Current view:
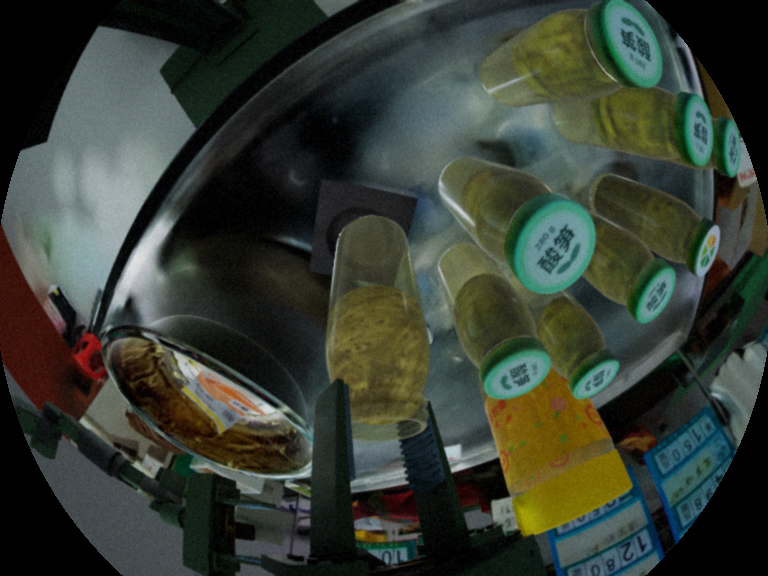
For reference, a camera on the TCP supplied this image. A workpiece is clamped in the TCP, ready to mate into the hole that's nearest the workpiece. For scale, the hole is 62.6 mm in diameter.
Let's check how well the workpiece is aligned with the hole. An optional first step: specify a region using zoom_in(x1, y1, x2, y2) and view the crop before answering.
zoom_in(200, 160, 560, 520)
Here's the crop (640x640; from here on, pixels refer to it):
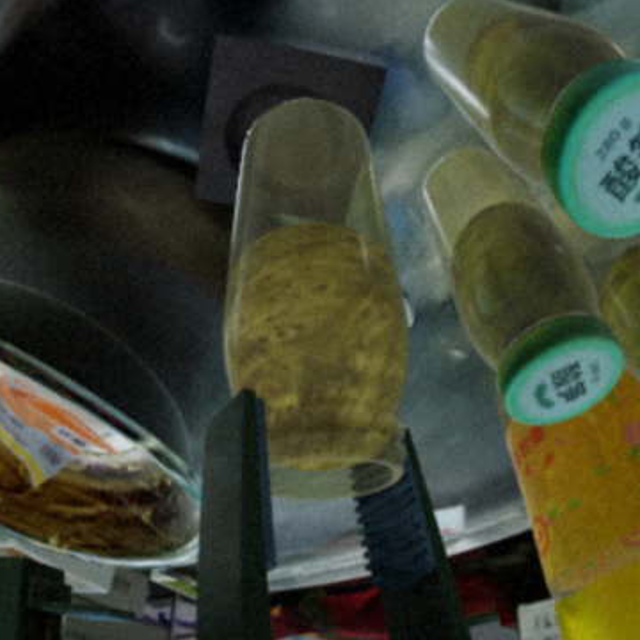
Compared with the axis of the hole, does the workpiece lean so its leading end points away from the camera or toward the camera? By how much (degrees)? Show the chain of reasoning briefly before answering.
Leading end at (306, 148)
50 mm back along its center line: (309, 215)
If it were straight, that would be at (302, 193)
The difference has a component of 21.8 px away from the camera
At about 2.15 px/mm, that's 21.8 / 2.15 = 10.1 mm
Its rear end leans asin(10.1 / 50) = 12° that way, so its leading end points toward the camera
So: Toward, 12°
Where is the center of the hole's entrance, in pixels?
(283, 140)
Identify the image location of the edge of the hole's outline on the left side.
(224, 133)
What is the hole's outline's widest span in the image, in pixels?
119 px
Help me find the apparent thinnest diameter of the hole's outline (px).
110 px
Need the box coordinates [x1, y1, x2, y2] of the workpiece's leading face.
[248, 97, 364, 193]
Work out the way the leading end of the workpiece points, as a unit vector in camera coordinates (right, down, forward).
[-0.06, -0.68, 0.73]
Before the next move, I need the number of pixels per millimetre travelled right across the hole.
1.9
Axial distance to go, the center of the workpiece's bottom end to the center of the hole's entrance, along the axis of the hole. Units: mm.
Can't tell exactly from this far: probably 0 to 21 mm. A closer look would settle it.
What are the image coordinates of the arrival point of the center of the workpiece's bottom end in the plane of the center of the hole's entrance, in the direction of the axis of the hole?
(307, 139)
